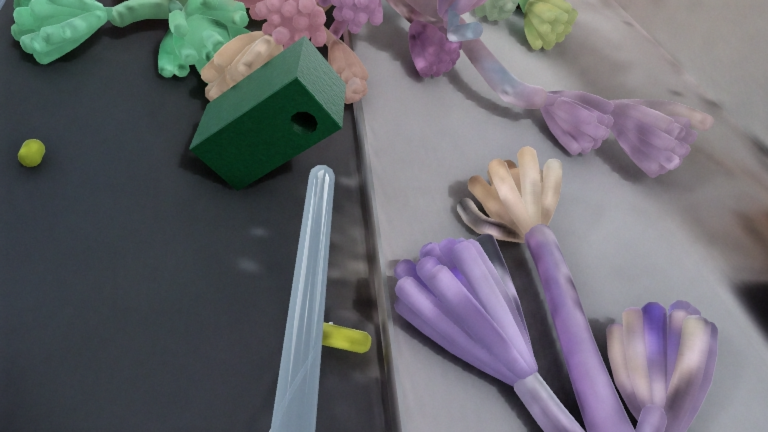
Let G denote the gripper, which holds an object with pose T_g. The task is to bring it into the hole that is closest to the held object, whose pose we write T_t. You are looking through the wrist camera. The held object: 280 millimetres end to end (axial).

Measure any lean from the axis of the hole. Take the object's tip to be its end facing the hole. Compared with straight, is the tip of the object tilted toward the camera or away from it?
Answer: The tip is tilted 9° away from the camera.
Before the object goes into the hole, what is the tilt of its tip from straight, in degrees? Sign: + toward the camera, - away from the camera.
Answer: -9°
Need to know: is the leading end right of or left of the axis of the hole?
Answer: right
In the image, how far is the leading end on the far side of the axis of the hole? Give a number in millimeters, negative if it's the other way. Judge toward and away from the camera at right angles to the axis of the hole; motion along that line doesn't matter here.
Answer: +1.4
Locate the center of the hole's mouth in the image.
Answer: x=303, y=123
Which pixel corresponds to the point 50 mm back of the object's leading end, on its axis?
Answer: x=308, y=296
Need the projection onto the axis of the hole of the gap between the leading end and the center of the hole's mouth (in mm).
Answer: 19.4 mm
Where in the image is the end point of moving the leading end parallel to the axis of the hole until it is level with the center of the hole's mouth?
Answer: x=327, y=130
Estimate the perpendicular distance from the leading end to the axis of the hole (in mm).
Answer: 7.3 mm
